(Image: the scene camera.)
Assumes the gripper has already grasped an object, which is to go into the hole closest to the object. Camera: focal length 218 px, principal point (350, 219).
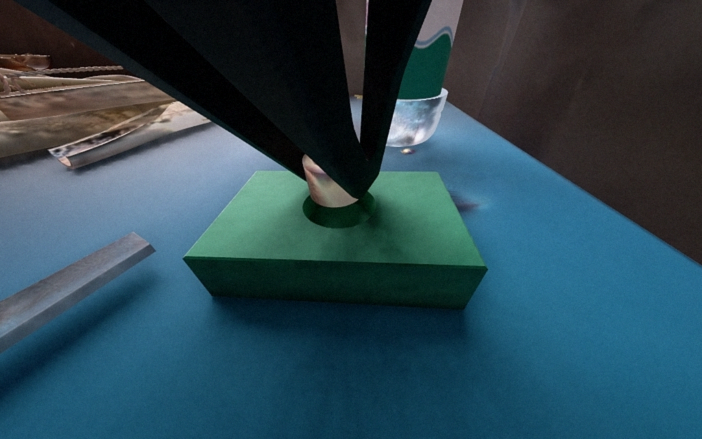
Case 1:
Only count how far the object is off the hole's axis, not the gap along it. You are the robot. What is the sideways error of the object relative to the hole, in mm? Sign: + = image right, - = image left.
-0.6 mm
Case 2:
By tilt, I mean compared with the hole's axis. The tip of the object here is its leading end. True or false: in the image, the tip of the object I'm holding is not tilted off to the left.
True
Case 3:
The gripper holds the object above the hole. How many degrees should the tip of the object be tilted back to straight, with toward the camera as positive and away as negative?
+3.7°
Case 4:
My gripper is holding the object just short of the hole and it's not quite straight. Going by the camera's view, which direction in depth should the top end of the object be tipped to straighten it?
Away from the camera
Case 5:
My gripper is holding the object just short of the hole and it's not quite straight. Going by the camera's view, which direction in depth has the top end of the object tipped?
Toward the camera
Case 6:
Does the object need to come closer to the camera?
Yes.
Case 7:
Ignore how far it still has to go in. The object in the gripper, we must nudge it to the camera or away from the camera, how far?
To the camera, 8.2 mm.
